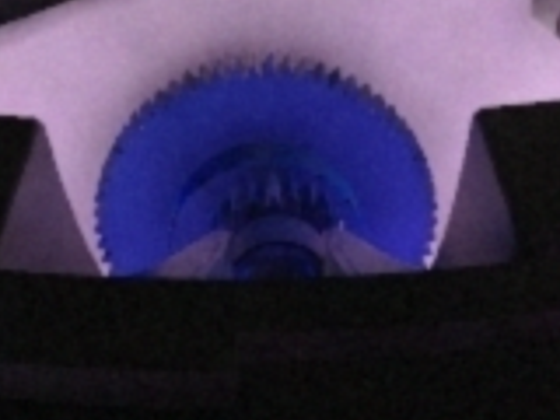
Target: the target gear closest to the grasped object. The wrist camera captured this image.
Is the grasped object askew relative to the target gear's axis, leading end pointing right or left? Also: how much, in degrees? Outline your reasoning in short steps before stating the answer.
Leading end at (276, 231)
10 mm back along its center line: (277, 255)
If it were straight, that would be at (276, 254)
The difference has a component of 0.8 px right
At about 6.33 px/mm, that's 0.8 / 6.33 = 0.1 mm
Its tail end leans asin(0.1 / 10) = 1° that way, so its leading end points left
Final answer: Left, 1 degree
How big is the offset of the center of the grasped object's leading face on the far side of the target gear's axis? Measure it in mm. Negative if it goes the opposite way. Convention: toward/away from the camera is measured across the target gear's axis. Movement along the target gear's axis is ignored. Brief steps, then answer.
Leading end at (276, 231), target gear at (265, 247)
Gap along the axis ≈ 1.5 mm
Pushed straight on, it lands at (275, 227)
Its miss has a component of 20.0 px toward the camera
Scale that way ≈ 5.09 px/mm
Offset = 20.0 / 5.09 = 3.9 mm
Final answer: -3.9
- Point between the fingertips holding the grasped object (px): (273, 249)
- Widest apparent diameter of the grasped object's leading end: 132 px
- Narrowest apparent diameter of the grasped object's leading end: 112 px
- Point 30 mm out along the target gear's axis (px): (265, 327)
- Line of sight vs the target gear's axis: 24 degrees
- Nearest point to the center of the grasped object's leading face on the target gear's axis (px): (265, 251)
